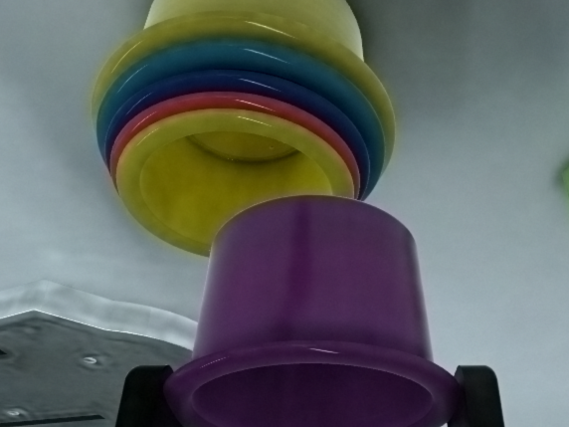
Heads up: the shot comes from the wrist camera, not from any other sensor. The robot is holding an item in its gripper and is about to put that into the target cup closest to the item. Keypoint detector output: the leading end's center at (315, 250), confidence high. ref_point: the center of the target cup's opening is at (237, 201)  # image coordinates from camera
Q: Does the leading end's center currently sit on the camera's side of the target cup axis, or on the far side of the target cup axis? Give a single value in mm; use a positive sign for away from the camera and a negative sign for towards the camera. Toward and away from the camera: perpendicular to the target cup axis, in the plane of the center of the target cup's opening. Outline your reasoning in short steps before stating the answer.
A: Leading end at (315, 250), target cup at (237, 201)
Gap along the axis ≈ 25.7 mm
Pushed straight in, it lands at (315, 168)
Its miss has a component of 38.6 px towards the camera
Scale that way ≈ 2.37 px/mm
Offset = 38.6 / 2.37 = 16.3 mm
So: -16.3

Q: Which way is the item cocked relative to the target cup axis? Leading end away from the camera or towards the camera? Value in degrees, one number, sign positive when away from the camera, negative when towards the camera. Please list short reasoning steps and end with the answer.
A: Leading end at (315, 250)
30 mm back along its center line: (313, 370)
If it were straight, that would be at (313, 369)
The difference has a component of 0.5 px away from the camera
At about 1.96 px/mm, that's 0.5 / 1.96 = 0.3 mm
Its back end leans asin(0.3 / 30) = 1° that way, so its leading end points towards the camera
So: -1
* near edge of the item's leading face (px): (325, 189)
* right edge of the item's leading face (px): (410, 255)
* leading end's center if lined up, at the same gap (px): (228, 281)
